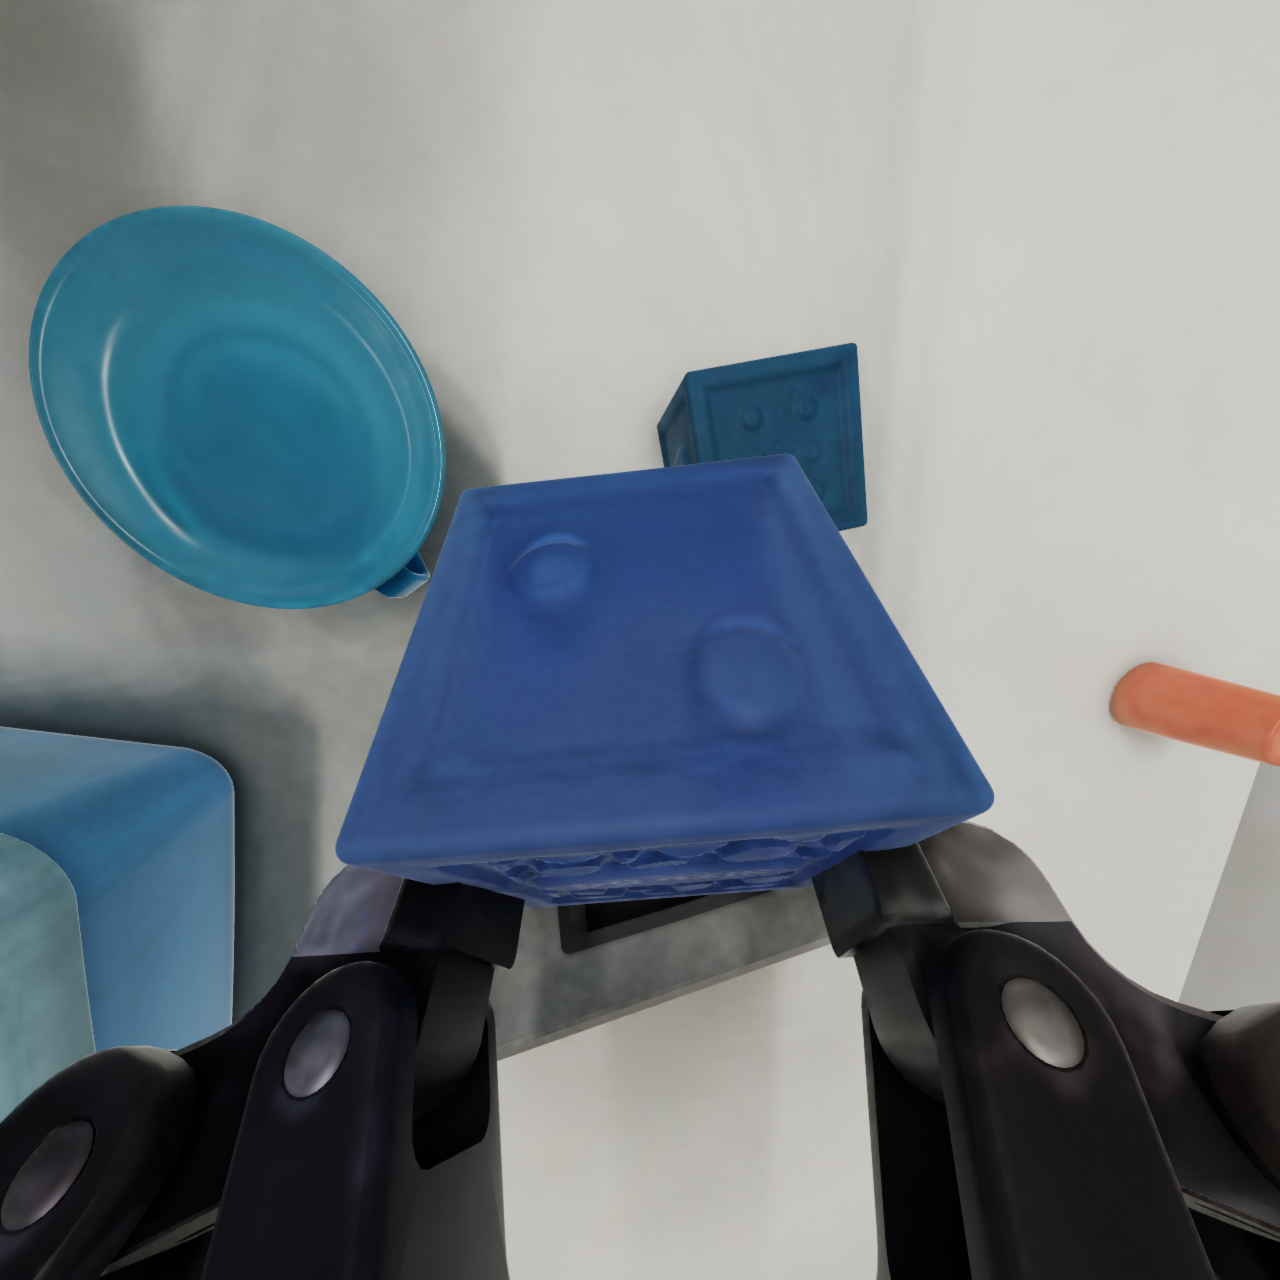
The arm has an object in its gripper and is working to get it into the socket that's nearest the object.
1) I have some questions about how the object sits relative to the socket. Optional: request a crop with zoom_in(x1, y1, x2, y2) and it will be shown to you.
zoom_in(390, 450, 1160, 1220)
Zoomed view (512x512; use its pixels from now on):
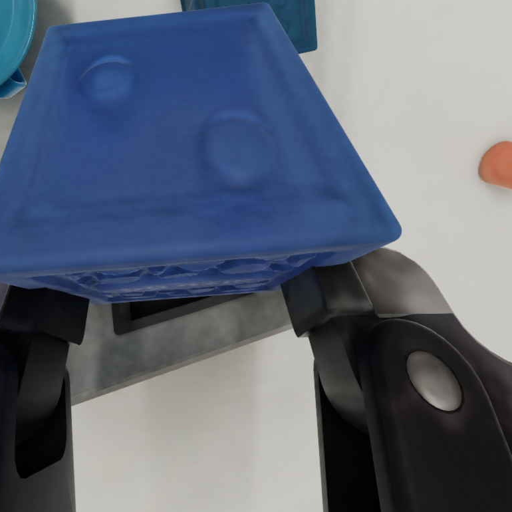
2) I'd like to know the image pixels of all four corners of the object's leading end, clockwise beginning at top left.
[105, 145], [239, 131], [286, 290], [91, 308]
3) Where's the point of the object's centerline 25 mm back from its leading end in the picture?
[174, 167]
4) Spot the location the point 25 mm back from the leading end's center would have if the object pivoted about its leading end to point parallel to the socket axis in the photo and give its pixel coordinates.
[172, 159]
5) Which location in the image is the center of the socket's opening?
[176, 227]
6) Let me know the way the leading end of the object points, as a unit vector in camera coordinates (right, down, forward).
[0.08, 0.61, 0.79]
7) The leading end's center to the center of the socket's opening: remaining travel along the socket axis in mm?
28.9 mm
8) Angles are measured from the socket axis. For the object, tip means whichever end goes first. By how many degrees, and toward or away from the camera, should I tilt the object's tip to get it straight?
6 degrees, toward the camera.
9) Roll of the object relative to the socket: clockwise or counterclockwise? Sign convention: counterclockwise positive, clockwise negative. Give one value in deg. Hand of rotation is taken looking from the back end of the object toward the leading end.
-11
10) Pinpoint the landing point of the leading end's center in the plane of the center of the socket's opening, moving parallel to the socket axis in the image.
[183, 237]
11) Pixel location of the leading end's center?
[178, 203]
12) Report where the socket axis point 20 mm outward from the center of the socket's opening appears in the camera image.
[171, 205]
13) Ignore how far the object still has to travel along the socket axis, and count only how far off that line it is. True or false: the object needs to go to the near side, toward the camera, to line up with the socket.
False
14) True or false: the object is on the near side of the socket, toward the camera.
True
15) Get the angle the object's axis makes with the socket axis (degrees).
6
